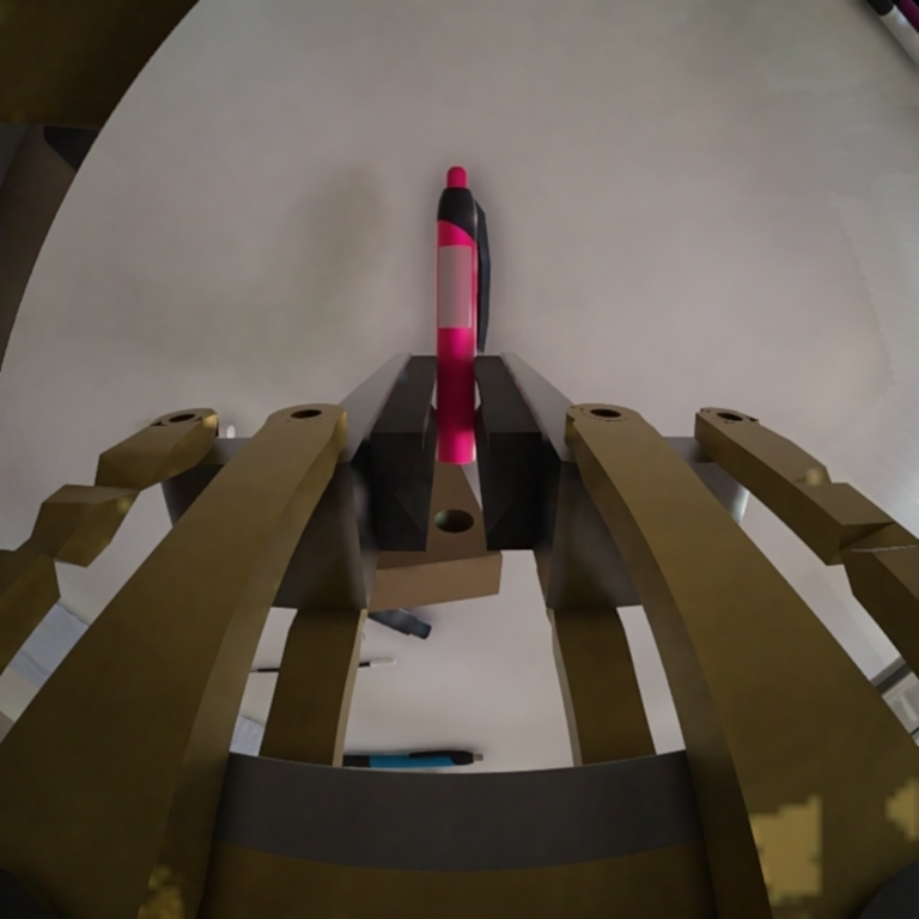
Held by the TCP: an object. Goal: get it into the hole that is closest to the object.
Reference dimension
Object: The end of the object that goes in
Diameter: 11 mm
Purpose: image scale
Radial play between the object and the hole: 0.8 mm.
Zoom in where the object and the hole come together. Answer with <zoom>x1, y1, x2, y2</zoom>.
<zoom>280, 310, 590, 620</zoom>
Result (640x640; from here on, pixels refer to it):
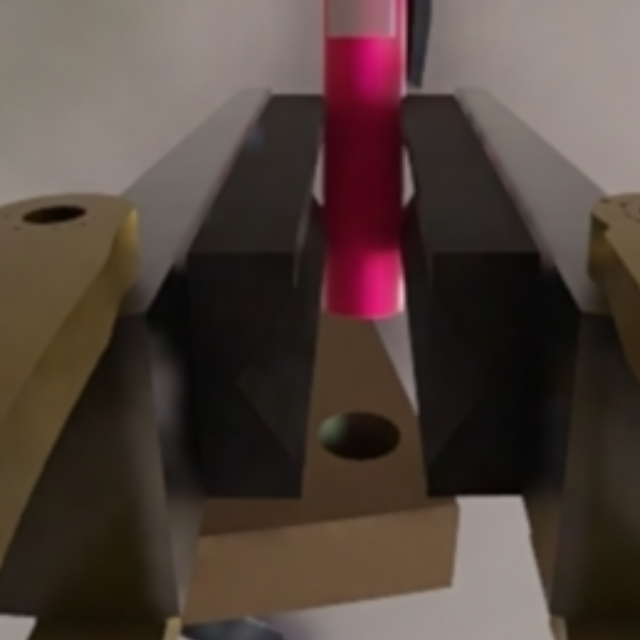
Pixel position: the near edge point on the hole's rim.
(359, 461)
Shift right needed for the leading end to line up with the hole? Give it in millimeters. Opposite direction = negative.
0
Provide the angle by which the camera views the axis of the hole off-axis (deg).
53.3
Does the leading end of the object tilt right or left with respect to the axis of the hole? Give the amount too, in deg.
1.0° right
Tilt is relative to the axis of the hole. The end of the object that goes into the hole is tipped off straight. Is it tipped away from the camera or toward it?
toward
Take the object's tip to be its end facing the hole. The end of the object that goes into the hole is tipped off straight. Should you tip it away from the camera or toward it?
away
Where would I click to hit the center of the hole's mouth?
(359, 435)
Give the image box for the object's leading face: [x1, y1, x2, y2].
[323, 298, 402, 317]
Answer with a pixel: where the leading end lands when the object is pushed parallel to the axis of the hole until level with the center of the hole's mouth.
(360, 436)
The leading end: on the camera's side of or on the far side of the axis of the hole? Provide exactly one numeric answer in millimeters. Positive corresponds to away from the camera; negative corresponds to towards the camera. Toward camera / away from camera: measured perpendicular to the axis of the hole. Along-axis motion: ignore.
0
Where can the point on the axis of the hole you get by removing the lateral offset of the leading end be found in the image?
(361, 306)
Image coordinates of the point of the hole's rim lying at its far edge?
(360, 411)
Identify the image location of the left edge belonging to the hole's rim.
(317, 434)
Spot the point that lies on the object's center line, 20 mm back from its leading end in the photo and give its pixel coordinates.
(363, 163)
